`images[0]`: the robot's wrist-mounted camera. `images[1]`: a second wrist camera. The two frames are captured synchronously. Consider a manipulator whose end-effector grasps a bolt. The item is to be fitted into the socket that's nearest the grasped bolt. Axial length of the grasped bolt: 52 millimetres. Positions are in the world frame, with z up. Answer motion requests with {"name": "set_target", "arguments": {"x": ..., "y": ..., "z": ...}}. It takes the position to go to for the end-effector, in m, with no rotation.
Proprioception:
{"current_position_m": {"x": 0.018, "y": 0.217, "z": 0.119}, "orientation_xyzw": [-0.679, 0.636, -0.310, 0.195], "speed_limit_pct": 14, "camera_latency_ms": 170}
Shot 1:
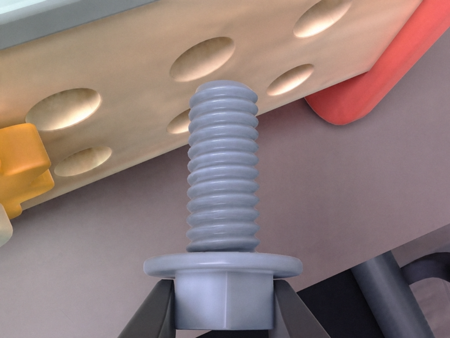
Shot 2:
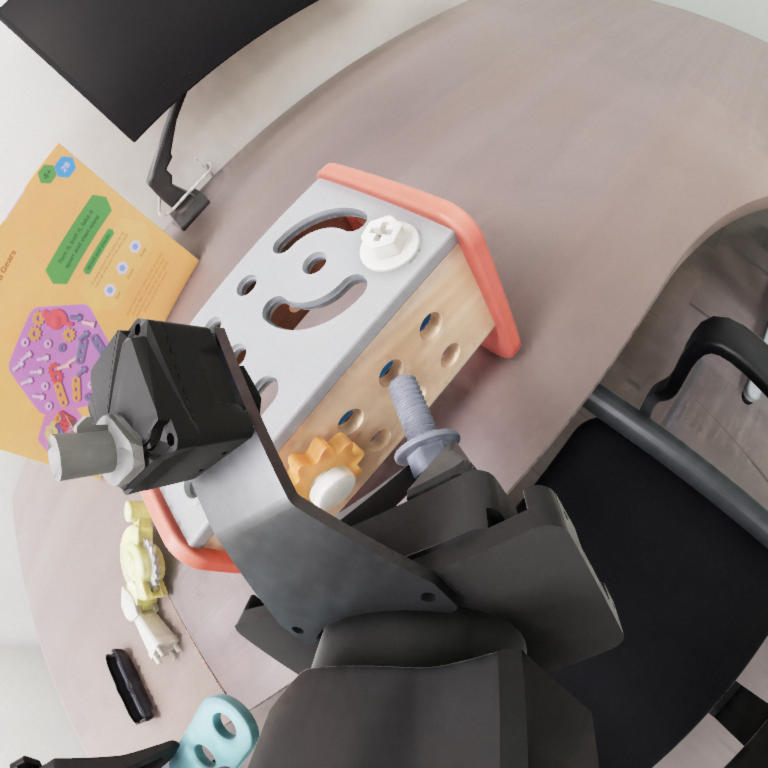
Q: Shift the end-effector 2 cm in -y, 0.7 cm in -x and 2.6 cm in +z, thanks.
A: {"name": "set_target", "arguments": {"x": 0.011, "y": 0.197, "z": 0.145}}
